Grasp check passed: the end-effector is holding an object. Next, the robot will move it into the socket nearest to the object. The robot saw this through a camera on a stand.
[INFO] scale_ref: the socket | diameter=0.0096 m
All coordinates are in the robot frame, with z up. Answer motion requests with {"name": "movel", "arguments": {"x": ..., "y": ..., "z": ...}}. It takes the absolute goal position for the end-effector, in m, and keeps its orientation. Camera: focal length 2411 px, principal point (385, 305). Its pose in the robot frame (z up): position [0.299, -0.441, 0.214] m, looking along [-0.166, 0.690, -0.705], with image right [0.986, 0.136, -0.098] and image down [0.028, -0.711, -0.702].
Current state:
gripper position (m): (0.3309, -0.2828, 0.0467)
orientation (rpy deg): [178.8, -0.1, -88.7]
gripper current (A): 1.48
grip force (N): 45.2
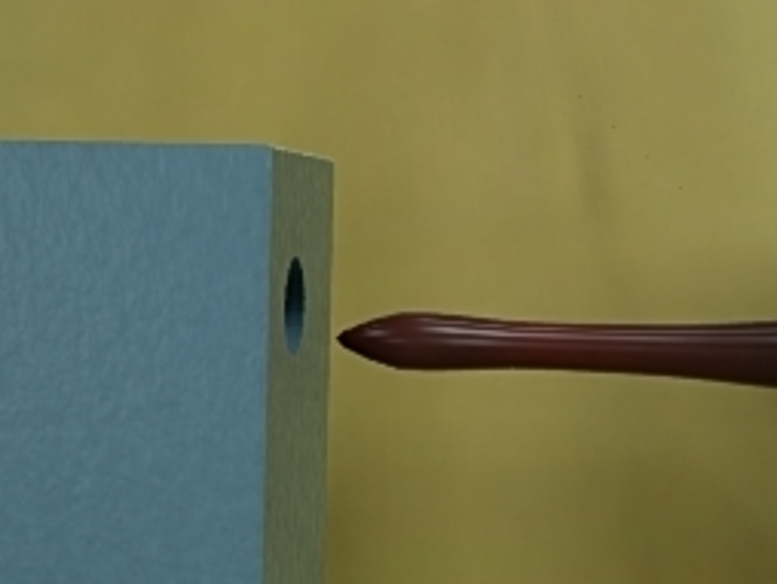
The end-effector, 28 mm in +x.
{"name": "movel", "arguments": {"x": 0.3589, "y": -0.2828, "z": 0.0467}}
